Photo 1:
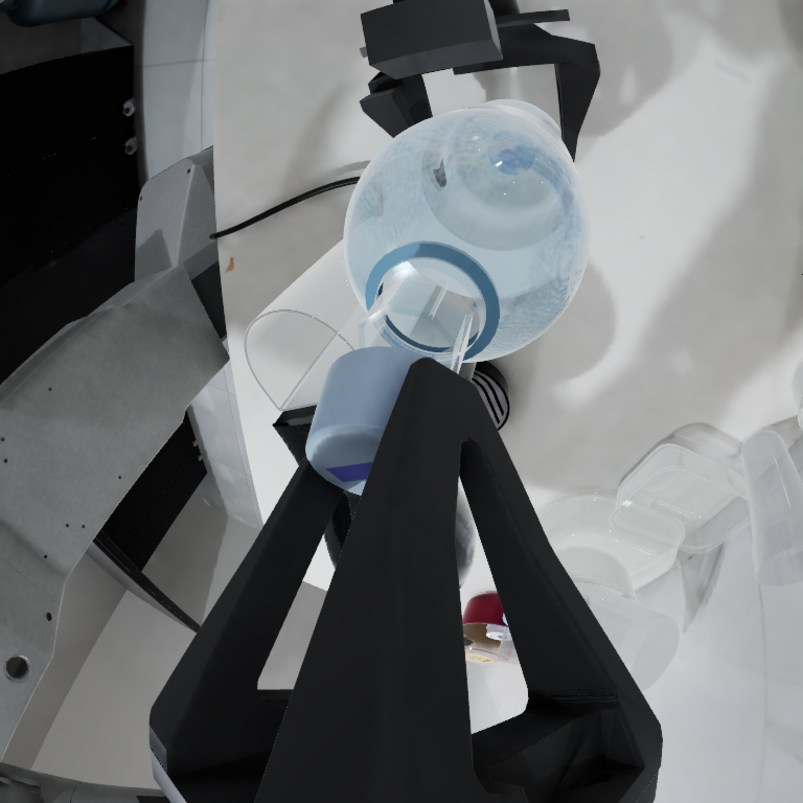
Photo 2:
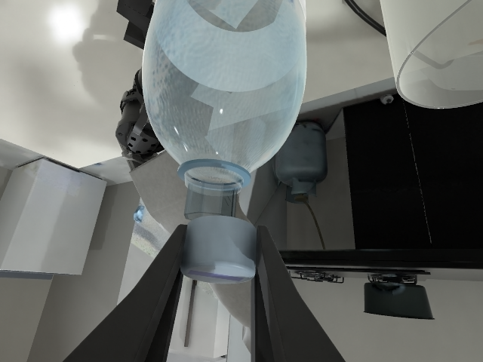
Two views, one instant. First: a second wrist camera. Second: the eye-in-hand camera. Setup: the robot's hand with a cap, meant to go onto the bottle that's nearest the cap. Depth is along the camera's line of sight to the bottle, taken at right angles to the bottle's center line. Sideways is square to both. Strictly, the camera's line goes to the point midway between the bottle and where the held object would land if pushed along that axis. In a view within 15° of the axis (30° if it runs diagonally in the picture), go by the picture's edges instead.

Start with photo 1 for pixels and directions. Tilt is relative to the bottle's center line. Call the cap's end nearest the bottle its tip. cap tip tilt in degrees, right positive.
-11

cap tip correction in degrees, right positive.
11

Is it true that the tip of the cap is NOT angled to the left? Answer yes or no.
no

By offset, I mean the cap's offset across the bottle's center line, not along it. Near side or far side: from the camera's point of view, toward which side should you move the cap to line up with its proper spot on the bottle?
Near side

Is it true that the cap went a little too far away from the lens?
Yes

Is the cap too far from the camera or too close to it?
Too far from the camera, by 7.0 mm.

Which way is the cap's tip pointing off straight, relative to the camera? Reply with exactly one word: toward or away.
toward

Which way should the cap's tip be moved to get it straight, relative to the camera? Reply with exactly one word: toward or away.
away
